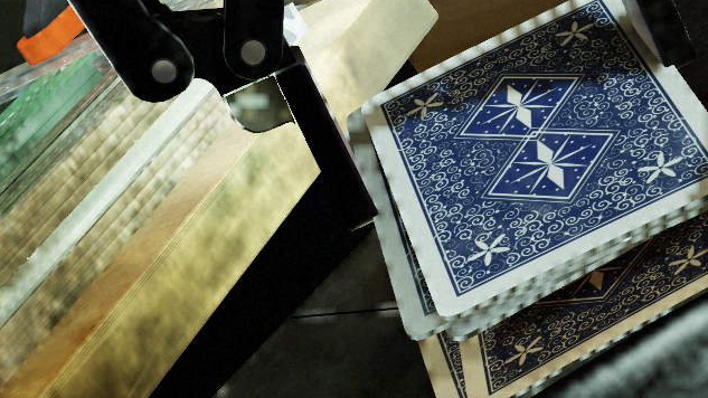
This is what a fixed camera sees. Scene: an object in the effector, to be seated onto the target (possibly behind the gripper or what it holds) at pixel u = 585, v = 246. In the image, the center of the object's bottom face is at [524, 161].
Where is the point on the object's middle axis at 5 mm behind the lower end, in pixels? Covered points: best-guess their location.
[515, 143]
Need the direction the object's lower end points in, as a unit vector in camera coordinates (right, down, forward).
[0.41, 0.75, 0.52]
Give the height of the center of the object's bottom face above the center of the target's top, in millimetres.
22 mm
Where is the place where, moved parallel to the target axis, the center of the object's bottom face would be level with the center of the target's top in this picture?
[575, 243]
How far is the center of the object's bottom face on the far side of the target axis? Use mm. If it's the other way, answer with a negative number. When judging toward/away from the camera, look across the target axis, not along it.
+4
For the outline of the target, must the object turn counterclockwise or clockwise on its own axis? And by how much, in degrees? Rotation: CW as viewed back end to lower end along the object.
clockwise, 5 deg
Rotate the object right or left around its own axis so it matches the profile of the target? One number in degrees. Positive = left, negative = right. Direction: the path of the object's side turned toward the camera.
+5
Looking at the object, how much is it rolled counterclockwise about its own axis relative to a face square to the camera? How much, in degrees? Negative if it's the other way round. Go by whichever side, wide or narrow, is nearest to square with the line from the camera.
+2
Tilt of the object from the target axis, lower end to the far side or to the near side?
far side
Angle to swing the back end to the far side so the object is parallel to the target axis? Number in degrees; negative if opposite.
+13
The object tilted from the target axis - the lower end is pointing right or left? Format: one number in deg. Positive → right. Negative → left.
-5
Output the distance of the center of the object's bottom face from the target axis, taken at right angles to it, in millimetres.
5 mm
